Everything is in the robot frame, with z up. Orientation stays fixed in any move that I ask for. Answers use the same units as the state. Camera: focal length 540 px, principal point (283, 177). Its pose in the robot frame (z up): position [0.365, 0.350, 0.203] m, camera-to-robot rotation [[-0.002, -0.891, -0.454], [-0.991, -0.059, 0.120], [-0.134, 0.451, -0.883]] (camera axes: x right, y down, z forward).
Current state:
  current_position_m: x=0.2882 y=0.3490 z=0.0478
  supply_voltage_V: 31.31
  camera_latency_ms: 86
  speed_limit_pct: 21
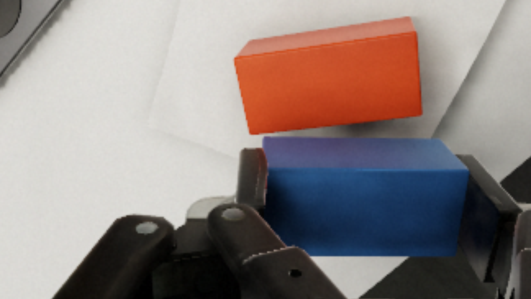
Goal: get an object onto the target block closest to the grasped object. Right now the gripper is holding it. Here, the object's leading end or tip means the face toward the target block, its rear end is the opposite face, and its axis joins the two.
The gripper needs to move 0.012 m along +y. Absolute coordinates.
x=0.2882 y=0.3610 z=0.0478
